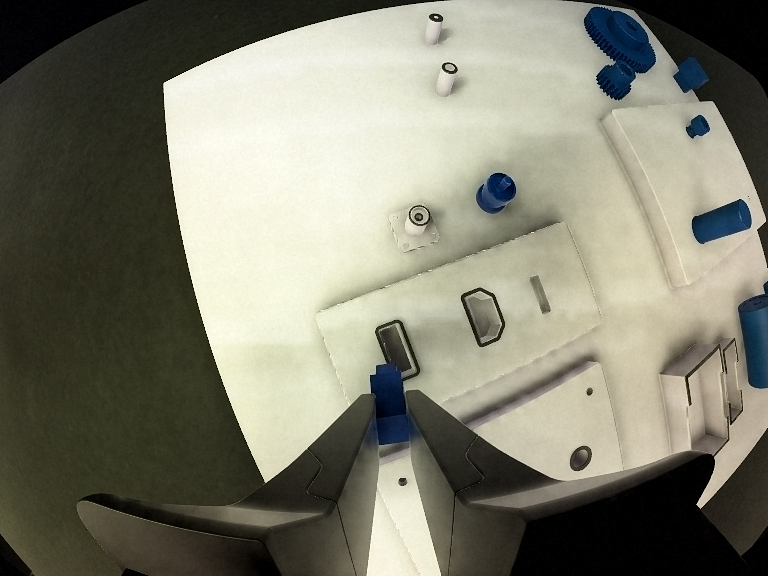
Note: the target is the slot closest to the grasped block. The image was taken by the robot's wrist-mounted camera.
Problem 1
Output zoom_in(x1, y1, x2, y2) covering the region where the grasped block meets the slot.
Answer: zoom_in(280, 270, 480, 470)
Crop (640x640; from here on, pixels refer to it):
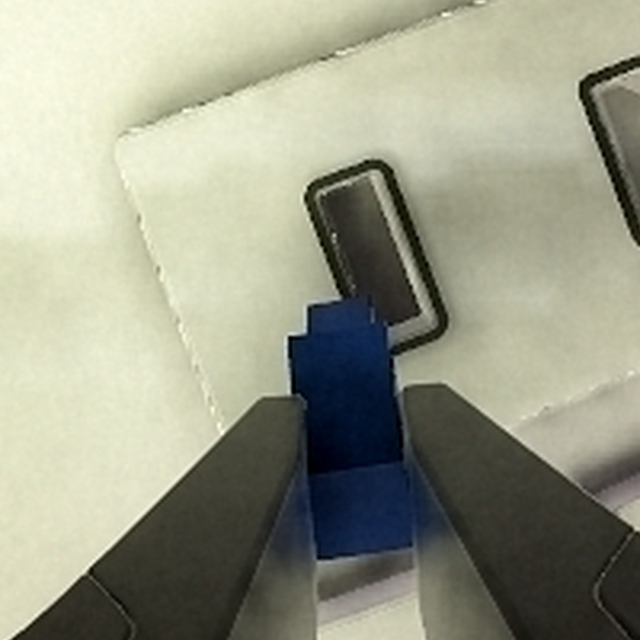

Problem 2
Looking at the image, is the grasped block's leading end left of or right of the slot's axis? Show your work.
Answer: Leading end at (352, 374), slot at (376, 260)
Gap along the axis ≈ 12.9 mm
Pushed straight in, it lands at (345, 356)
Its miss has a component of 31.0 px left
Scale that way ≈ 8.45 px/mm
Offset = 31.0 / 8.45 = 3.7 mm
=> left

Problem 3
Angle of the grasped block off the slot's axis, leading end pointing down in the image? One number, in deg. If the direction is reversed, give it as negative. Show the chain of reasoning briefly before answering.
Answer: Leading end at (352, 374)
20 mm back along its center line: (357, 476)
If it were straight, that would be at (367, 410)
The difference has a component of 68.7 px down in the image
At about 10.63 px/mm, that's 68.7 / 10.63 = 6.5 mm
Its tail end leans asin(6.5 / 20) = 19° that way, so its leading end points up in the image
=> -19

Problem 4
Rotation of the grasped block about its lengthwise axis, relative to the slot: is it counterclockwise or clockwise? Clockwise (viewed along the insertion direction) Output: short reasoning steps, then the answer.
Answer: Across its leading end, its midline runs from (322, 379) to (383, 369)
Matched to the slot, that would run from (324, 383) to (381, 364)
So it's rolled about 10° clockwise
=> clockwise

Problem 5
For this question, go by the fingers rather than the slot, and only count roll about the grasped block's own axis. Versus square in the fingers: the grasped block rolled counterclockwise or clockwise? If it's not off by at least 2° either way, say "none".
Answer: counterclockwise

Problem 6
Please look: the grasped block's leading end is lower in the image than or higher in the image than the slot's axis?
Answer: lower

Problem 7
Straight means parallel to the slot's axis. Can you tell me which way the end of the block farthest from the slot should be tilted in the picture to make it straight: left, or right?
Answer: Right

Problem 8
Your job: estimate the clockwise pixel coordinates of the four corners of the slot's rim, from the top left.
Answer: (317, 195), (377, 172), (435, 324), (376, 347)

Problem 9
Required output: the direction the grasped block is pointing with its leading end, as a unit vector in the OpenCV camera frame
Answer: [-0.01, -0.21, 0.98]
